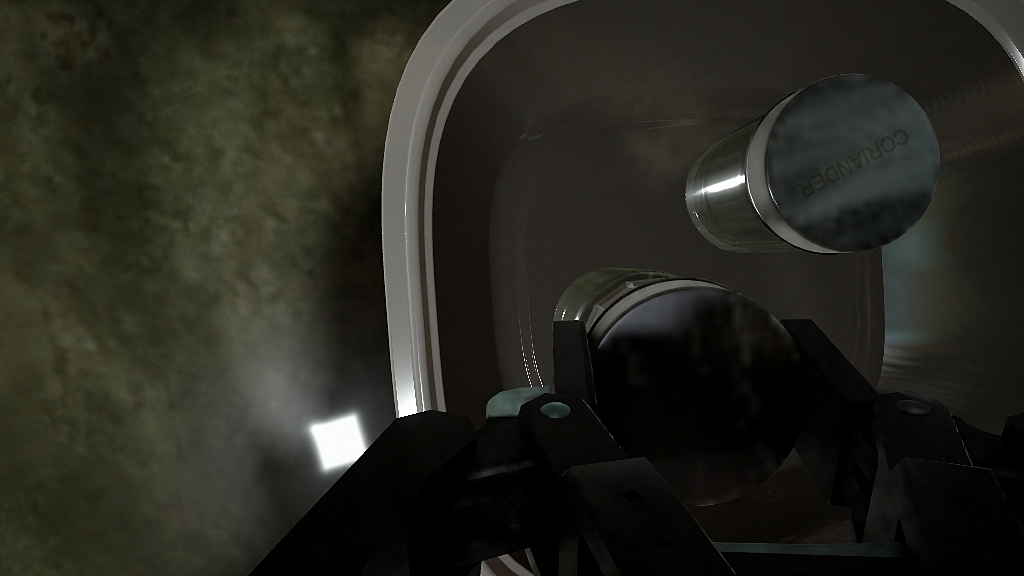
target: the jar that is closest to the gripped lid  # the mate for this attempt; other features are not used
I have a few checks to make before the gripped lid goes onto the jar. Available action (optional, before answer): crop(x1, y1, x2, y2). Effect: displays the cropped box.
crop(490, 190, 810, 510)
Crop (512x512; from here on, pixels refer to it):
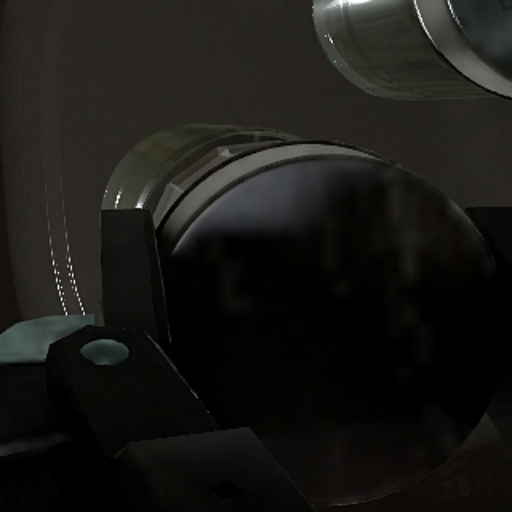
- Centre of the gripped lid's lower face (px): x=305, y=308
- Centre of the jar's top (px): x=271, y=263
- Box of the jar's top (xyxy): [150, 142, 389, 382]
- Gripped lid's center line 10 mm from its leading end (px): x=320, y=325
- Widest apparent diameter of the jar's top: 241 px
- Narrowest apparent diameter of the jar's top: 236 px
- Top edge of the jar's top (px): x=271, y=141
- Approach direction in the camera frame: [-0.02, -0.03, 1.00]
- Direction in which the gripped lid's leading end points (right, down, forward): [0.03, -0.10, 0.99]
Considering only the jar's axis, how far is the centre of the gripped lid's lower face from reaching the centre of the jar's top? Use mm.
Unclear when looking along the axis: about 25 to 45 mm. A look from the side would help.
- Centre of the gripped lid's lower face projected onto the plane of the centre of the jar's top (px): x=260, y=278
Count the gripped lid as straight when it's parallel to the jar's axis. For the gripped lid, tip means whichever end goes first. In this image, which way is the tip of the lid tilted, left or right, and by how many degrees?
Right, 3 degrees
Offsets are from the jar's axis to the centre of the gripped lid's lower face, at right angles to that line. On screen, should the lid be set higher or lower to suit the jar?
higher
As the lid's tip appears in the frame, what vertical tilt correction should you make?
Tip tilted down
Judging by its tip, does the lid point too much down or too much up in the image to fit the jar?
up
